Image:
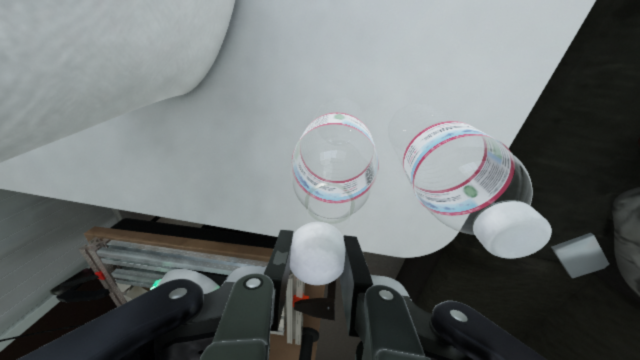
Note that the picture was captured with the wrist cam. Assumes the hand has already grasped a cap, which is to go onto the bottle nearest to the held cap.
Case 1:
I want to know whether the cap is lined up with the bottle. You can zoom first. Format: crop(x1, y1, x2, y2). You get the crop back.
crop(290, 180, 400, 290)
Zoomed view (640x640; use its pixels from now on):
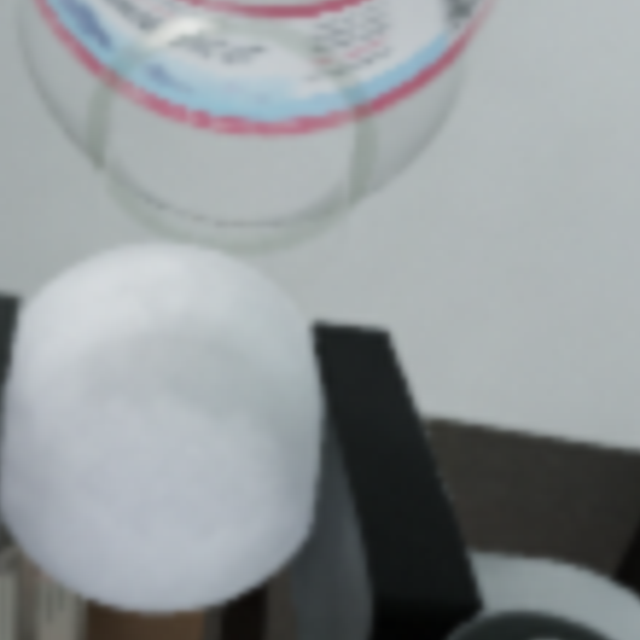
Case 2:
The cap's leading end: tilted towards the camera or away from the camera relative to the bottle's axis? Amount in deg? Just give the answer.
19° away
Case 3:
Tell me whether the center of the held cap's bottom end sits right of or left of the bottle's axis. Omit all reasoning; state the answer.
left
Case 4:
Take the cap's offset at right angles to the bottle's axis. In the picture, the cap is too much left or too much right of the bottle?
Too much left
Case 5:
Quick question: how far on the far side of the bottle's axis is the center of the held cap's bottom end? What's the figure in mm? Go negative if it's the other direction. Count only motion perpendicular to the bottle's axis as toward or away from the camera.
14.1
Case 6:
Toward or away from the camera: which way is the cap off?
Away from the camera
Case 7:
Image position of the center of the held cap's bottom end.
[160, 393]
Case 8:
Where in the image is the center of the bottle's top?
[221, 212]
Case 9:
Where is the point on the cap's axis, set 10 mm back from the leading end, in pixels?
[160, 455]
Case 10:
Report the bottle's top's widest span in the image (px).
256
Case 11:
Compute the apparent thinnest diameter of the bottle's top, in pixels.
199
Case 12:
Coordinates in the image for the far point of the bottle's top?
[206, 307]
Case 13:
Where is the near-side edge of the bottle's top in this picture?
[237, 106]
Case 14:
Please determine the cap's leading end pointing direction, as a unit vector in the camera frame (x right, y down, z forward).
[-0.01, -0.19, 0.98]
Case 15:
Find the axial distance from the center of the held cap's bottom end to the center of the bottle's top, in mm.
8.5
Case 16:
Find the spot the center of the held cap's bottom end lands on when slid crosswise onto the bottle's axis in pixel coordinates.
[213, 278]
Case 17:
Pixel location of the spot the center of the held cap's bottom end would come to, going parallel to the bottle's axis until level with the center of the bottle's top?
[171, 324]
